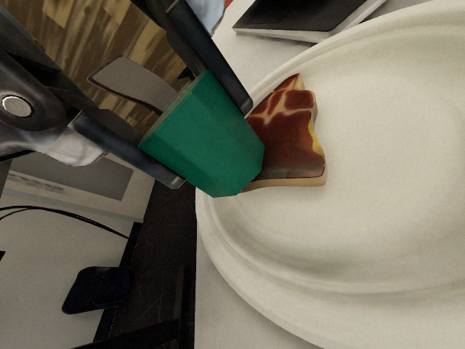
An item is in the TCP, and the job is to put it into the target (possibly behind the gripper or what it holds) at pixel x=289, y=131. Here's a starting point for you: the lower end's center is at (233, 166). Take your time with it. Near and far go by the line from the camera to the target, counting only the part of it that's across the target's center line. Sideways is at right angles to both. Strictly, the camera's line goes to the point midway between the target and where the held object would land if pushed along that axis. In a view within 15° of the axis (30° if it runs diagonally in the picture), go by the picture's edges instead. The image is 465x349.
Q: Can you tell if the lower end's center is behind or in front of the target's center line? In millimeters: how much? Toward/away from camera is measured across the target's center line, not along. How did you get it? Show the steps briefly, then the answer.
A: Lower end at (233, 166), target at (289, 131)
Gap along the axis ≈ 6.7 mm
Pushed straight in, it lands at (240, 172)
Its miss has a component of 0.6 px toward the viewer
Scale that way ≈ 1.25 px/mm
Offset = 0.6 / 1.25 = 0.5 mm
Answer: 0.5 mm in front
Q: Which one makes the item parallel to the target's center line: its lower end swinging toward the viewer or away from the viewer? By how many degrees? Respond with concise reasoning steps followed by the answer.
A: If it were straight, the item would be seen about 50° from end-on
It's seen about 56° from end-on
Its top leans 56 - 50 = 6° away from the viewer, so its lower end points toward the viewer
Answer: 6° away
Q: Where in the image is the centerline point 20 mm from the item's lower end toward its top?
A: (207, 142)
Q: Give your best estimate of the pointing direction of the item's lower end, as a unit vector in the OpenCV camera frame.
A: [0.60, 0.54, 0.59]
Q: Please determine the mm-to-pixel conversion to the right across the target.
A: 2.1
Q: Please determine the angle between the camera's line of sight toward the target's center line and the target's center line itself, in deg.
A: 47
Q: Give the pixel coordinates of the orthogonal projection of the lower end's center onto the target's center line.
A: (285, 122)
